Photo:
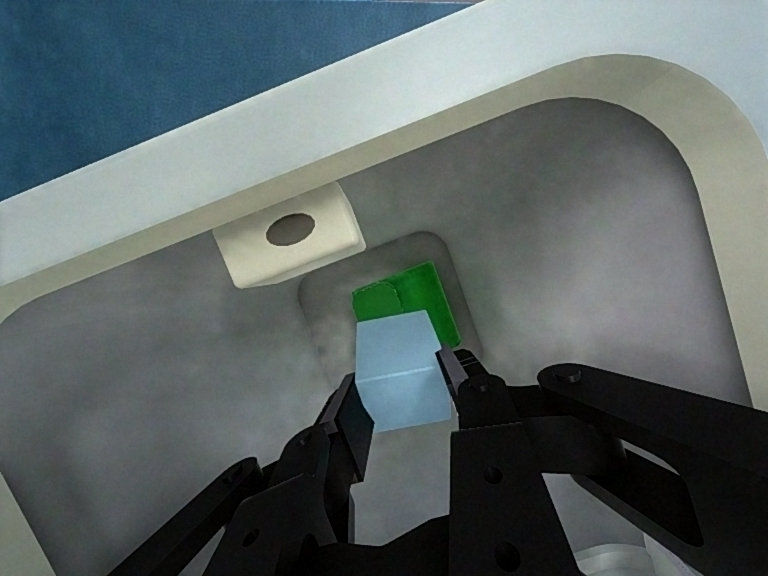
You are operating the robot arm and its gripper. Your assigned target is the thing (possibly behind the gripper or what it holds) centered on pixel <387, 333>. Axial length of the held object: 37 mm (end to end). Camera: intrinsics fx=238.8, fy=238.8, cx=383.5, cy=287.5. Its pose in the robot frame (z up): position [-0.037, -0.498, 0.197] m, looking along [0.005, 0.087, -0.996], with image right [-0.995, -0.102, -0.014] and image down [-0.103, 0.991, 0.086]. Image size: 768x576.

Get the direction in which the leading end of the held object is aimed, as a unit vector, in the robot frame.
[0.13, -0.40, -0.91]
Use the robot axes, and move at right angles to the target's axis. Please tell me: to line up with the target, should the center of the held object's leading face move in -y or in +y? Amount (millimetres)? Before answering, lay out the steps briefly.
Move right ≈ -4.8 mm, along [-0.99, -0.16, 0.00]
Move away from the camera ≈ 0.2 mm, along [-0.16, 0.99, 0.00]
y: -4.8 × -0.16 + 0.2 × 0.99 = 1.0 mm
Final answer: +y, 1.0 mm
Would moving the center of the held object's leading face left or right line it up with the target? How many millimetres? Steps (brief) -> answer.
Leading end at [396, 341], target at [387, 333]
Gap along the axis ≈ 17.1 mm
Pushed straight on, it lands at [395, 332]
Its miss has a component of 7.8 px right
Scale that way ≈ 1.62 px/mm
Offset = 7.8 / 1.62 = 4.8 mm
Final answer: left, 4.8 mm
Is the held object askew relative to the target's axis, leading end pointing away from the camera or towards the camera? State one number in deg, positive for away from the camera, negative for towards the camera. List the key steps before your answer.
If it were straight, the held object would be seen about 18° from end-on
It's seen about 42° from end-on
Its rear end leans 42 - 18 = 24° away from the camera, so its leading end points towards the camera
Final answer: -24
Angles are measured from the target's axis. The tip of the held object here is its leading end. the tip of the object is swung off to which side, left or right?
left
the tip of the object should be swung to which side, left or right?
right
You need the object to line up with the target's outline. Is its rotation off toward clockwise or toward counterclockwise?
It's off toward clockwise.
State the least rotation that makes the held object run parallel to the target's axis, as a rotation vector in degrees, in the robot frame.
[24, 8, 0]
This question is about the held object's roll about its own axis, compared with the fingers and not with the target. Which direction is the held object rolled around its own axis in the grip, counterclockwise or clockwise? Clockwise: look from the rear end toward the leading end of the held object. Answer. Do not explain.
clockwise
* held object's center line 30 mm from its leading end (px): [404, 387]
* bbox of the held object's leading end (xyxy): [356, 308, 430, 369]
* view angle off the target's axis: 16 degrees
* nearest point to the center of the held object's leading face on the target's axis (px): [387, 342]
